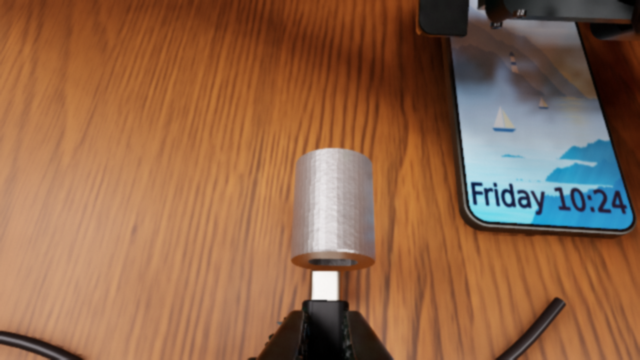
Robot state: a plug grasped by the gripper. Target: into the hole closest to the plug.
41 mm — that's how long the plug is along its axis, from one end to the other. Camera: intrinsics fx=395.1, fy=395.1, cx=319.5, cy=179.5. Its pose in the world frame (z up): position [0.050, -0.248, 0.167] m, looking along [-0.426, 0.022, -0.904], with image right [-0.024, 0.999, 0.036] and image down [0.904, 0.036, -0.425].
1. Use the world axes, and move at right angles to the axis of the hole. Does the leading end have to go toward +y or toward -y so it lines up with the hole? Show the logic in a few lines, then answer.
Move to the right ≈ 1.8 mm, along [0.00, 1.00, 0.05]
Move further from the camera ≈ -3.3 mm, along [0.00, 0.05, -1.00]
y: 1.8 × 1.0 + -3.3 × 0.05 = 1.6 mm
Answer: +y
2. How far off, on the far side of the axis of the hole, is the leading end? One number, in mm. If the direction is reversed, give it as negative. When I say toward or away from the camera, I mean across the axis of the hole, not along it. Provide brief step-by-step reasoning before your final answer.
Leading end at (325, 271), hole at (332, 262)
Gap along the axis ≈ 1.8 mm
Pushed straight in, it lands at (325, 265)
Its miss has a component of 3.0 px further from the camera
Scale that way ≈ 0.9 px/mm
Offset = 3.0 / 0.9 = 3.3 mm
Answer: 3.3
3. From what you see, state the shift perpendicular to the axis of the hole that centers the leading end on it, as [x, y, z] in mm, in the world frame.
[0.0, 1.6, 3.4]
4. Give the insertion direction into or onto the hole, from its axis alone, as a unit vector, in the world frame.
[-1.00, 0.00, 0.00]
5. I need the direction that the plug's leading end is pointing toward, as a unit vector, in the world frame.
[-1.00, -0.01, 0.03]
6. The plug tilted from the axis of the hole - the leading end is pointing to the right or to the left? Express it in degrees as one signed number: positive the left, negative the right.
0
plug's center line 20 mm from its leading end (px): (324, 354)
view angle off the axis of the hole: 77 degrees
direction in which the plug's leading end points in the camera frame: [0.02, -0.92, 0.40]
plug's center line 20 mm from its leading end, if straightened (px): (324, 354)
